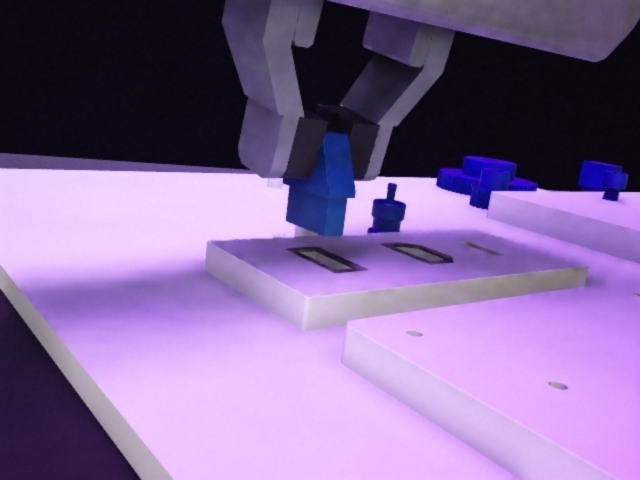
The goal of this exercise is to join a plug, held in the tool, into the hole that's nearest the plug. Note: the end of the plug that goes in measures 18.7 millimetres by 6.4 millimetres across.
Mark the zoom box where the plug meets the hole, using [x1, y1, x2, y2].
[200, 120, 420, 340]
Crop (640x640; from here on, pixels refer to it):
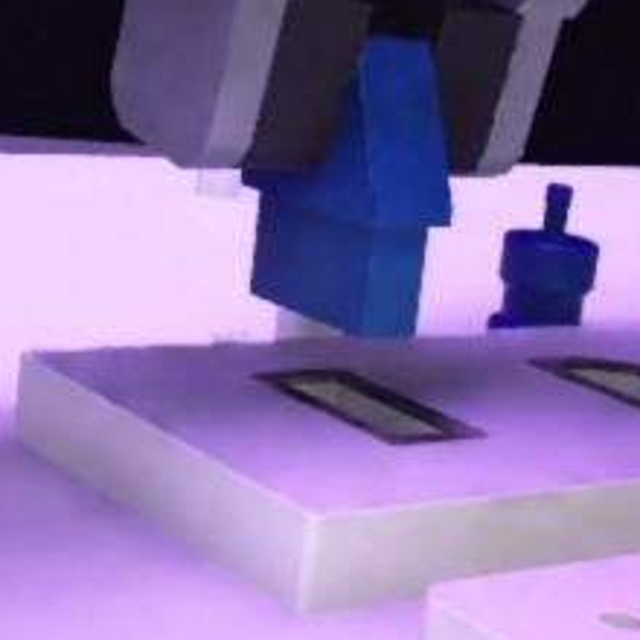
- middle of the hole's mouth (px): [365, 404]
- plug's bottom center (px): [329, 314]
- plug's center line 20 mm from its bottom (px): [353, 107]
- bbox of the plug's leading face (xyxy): [248, 292, 416, 338]
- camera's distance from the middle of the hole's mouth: 18.9 cm
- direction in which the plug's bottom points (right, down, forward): [-0.11, 0.97, 0.22]
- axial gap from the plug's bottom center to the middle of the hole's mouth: 7.8 mm
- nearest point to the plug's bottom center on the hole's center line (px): [375, 325]
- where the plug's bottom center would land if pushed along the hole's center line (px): [320, 392]

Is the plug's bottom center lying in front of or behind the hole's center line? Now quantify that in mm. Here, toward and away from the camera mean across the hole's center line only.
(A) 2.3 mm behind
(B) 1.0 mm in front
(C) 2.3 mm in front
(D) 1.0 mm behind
A

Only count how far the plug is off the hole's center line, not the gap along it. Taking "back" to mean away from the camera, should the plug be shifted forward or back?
forward

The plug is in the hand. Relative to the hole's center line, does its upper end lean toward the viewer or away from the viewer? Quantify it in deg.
away, 1 degree
